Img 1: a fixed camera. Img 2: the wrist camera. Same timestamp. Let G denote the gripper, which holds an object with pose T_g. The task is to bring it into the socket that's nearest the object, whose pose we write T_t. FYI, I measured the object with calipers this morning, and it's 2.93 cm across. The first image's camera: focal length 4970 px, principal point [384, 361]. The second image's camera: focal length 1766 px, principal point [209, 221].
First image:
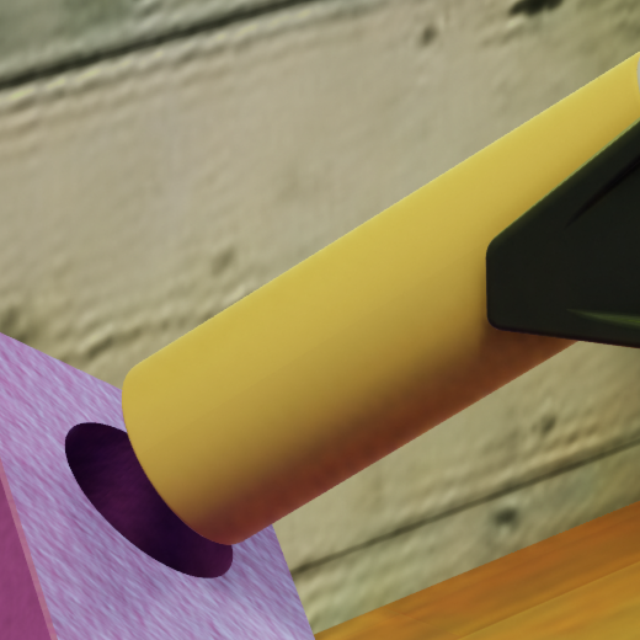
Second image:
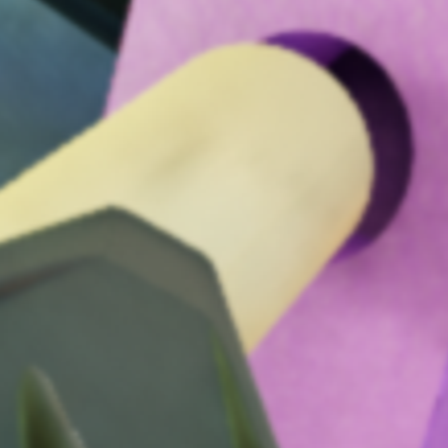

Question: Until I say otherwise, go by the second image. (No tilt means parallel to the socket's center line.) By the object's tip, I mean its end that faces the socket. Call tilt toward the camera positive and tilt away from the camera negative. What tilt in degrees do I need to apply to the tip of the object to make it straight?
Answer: +5°

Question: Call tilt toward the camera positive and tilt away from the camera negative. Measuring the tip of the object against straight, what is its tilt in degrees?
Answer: -5°

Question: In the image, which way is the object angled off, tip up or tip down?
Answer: Tip up

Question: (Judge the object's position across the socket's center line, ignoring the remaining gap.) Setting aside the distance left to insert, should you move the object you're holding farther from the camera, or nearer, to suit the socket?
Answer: Nearer

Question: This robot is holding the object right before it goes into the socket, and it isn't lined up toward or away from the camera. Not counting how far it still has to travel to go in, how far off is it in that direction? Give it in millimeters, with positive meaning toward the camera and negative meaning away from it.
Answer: -1.5 mm
